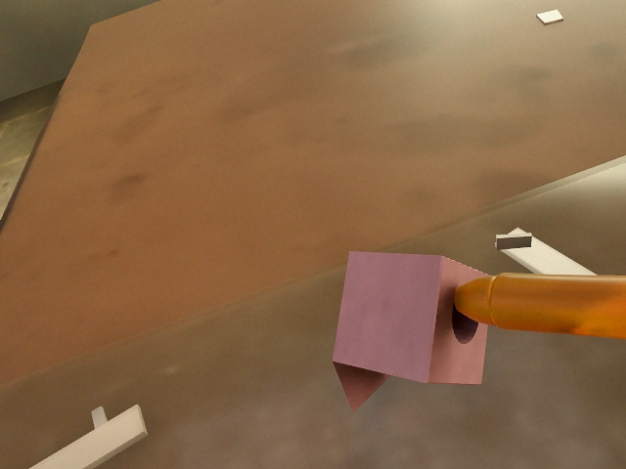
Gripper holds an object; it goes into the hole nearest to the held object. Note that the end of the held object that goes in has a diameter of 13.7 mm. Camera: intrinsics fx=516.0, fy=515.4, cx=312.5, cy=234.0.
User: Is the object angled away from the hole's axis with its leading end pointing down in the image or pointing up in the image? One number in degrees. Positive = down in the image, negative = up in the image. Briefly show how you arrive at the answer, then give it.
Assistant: Leading end at (459, 298)
30 mm back along its center line: (584, 305)
If it were straight, that would be at (585, 312)
The difference has a component of 6.8 px up in the image
At about 4.54 px/mm, that's 6.8 / 4.54 = 1.5 mm
Its tail end leans asin(1.5 / 30) = 3° that way, so its leading end points down in the image
Answer: 3

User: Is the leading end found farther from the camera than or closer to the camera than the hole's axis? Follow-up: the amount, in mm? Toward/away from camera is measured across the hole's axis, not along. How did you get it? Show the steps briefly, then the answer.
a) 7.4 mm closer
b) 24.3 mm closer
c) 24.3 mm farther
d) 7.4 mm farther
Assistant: Leading end at (459, 298), hole at (466, 313)
Gap along the axis ≈ 1.4 mm
Pushed straight in, it lands at (455, 298)
Its miss has a component of 12.8 px closer to the camera
Scale that way ≈ 1.73 px/mm
Offset = 12.8 / 1.73 = 7.4 mm
Answer: a

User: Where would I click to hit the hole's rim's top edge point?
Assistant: (469, 283)

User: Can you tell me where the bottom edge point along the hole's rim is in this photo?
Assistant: (464, 344)

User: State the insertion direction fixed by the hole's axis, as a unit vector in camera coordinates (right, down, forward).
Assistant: [-0.73, -0.01, 0.68]

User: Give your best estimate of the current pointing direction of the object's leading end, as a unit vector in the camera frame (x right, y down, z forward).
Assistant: [-0.72, 0.04, 0.69]

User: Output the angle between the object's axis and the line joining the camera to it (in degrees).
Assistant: 62°
